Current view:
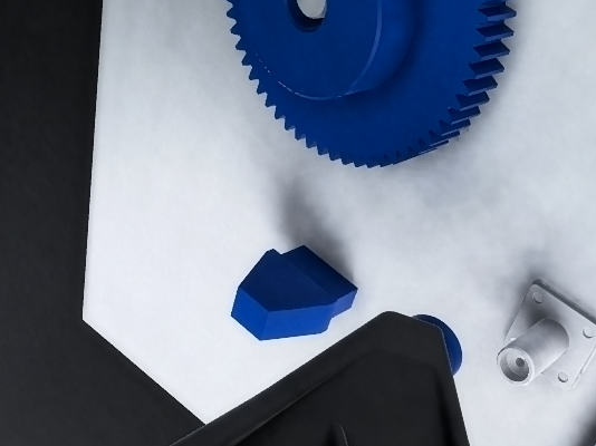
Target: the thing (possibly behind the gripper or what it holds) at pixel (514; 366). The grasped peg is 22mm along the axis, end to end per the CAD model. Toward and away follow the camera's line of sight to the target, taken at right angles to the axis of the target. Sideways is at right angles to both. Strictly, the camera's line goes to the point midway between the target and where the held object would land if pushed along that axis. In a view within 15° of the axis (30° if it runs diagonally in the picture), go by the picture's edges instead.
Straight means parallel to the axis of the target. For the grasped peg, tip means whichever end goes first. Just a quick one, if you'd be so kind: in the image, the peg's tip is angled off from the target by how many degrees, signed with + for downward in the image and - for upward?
-5°
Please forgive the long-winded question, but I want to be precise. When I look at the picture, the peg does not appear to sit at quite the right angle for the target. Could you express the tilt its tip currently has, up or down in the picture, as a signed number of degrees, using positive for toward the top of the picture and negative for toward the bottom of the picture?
+5°
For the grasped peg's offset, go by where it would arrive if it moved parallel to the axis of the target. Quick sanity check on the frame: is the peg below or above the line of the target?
Above
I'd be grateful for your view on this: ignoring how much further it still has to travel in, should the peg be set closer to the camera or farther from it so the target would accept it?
closer
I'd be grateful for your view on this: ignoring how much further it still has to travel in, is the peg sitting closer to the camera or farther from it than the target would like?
farther
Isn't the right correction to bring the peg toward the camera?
Yes
